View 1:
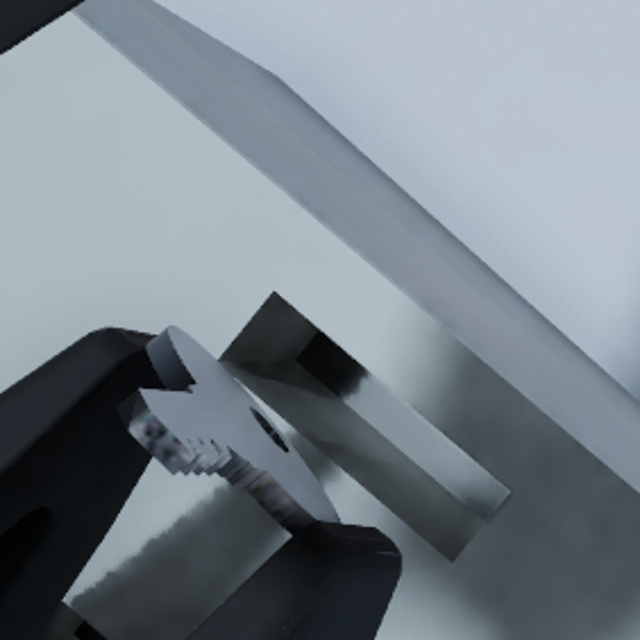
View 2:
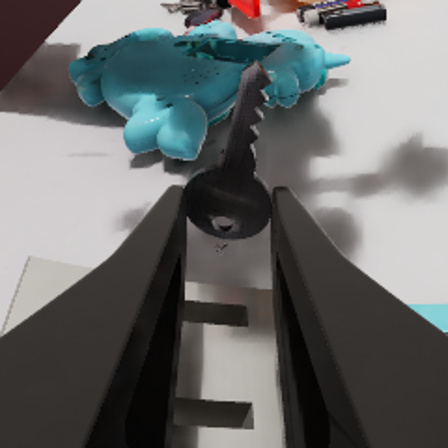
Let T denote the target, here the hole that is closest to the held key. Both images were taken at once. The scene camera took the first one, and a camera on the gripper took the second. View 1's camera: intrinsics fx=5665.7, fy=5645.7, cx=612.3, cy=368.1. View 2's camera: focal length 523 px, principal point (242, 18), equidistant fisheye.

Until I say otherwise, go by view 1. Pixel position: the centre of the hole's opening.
(362, 426)
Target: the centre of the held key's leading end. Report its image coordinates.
(270, 440)
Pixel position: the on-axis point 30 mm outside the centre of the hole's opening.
(267, 433)
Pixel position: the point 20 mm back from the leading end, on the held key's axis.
(213, 434)
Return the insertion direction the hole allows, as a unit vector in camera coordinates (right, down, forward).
[0.19, -0.01, 0.98]
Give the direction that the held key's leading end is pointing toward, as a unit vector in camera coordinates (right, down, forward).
[0.14, 0.04, 0.99]
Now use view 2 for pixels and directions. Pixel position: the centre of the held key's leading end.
(220, 235)
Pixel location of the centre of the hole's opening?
(200, 312)
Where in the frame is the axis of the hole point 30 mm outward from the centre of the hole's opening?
(217, 234)
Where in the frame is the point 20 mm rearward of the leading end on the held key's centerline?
(236, 162)
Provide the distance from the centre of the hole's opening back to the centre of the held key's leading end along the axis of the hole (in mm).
30 mm
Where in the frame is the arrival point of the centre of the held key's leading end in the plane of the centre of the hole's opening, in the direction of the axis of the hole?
(202, 313)
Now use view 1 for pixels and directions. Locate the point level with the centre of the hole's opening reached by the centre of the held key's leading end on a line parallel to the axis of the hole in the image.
(366, 433)
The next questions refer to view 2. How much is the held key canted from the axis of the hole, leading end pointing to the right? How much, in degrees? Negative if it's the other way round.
0
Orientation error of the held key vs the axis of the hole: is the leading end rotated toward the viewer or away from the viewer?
toward
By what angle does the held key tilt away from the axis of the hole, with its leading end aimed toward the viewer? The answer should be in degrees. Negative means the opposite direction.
+4
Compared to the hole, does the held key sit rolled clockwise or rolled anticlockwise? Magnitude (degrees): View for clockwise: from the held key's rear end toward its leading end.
clockwise, 11 degrees
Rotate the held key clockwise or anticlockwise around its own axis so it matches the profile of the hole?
anticlockwise
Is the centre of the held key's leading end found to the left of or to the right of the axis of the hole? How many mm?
right, 1 mm
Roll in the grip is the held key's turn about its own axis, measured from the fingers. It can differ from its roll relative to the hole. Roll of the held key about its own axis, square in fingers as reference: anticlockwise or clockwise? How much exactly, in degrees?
clockwise, 9 degrees
